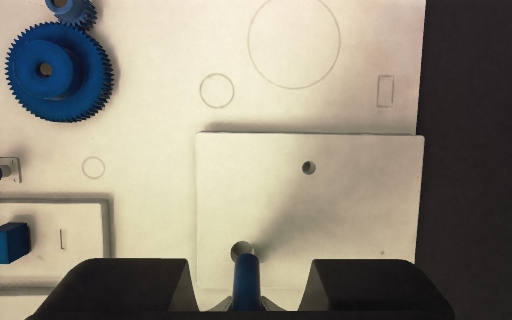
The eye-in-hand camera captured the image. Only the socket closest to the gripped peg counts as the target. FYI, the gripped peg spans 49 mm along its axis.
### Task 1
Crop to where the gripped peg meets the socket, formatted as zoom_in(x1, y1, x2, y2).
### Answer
zoom_in(200, 220, 300, 320)
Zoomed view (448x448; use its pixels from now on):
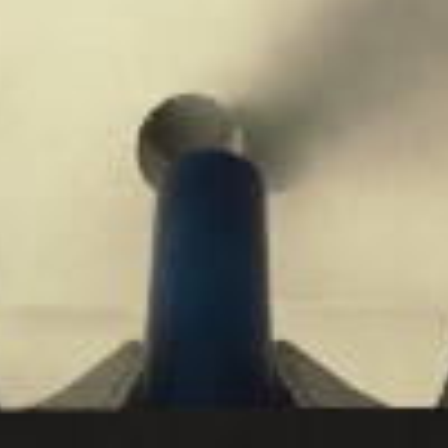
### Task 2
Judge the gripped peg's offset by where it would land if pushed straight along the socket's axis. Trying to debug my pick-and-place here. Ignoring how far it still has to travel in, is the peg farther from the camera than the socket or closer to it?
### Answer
Farther
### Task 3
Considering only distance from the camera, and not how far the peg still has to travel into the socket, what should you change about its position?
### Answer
Move it closer to the camera
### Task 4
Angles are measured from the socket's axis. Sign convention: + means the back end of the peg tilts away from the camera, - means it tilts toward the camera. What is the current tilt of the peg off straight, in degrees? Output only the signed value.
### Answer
+14
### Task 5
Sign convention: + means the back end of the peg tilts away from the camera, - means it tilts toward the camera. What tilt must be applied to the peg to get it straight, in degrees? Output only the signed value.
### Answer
-14
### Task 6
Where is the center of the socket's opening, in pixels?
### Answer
(187, 149)
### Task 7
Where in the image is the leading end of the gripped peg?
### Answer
(211, 190)
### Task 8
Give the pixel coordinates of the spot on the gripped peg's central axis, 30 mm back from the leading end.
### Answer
(208, 362)
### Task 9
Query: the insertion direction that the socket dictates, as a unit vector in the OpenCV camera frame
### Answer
[-0.04, -0.10, 0.99]
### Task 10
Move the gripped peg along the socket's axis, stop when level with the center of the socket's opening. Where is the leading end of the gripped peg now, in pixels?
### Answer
(211, 173)
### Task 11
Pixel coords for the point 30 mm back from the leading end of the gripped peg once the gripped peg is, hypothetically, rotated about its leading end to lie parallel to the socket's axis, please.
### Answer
(211, 311)
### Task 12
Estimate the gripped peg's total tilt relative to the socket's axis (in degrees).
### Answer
14°
